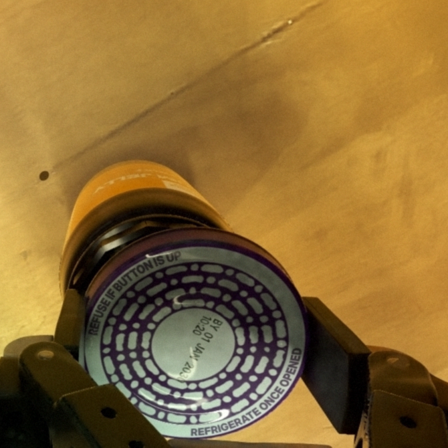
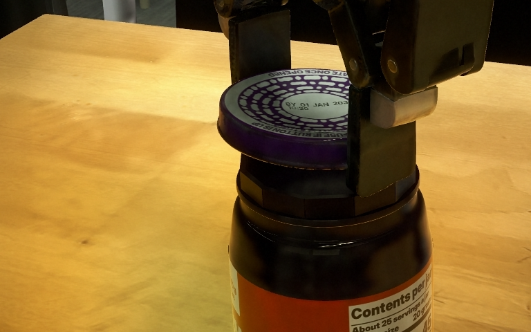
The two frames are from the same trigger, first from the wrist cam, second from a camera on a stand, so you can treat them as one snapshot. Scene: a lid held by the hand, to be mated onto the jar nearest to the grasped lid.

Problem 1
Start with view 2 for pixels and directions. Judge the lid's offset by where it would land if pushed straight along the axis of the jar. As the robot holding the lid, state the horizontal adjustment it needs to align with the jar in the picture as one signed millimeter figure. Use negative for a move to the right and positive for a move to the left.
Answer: -3.2 mm

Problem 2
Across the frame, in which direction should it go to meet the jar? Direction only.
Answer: right

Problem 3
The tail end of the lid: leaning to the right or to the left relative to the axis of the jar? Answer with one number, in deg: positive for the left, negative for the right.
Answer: -5

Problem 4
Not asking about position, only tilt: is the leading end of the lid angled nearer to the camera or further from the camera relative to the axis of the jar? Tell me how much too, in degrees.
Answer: 2 deg nearer

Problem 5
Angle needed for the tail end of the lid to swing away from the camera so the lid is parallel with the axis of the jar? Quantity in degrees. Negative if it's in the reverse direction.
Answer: -2

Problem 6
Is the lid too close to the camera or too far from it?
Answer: Too far

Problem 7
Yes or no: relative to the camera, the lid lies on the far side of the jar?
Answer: Yes
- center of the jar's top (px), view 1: (162, 316)
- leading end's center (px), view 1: (188, 330)
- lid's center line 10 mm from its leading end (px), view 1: (194, 349)
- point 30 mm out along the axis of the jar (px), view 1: (176, 365)
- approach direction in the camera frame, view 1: [0.01, -0.21, 0.98]
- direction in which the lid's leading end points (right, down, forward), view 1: [0.03, -0.30, 0.95]
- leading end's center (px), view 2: (316, 128)
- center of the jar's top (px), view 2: (326, 156)
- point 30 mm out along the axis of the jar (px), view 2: (323, 73)
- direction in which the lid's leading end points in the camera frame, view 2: [-0.03, 0.90, 0.43]
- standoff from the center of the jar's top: 7.5 mm
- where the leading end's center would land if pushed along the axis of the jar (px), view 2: (317, 147)
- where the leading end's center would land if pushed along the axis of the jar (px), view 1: (184, 319)
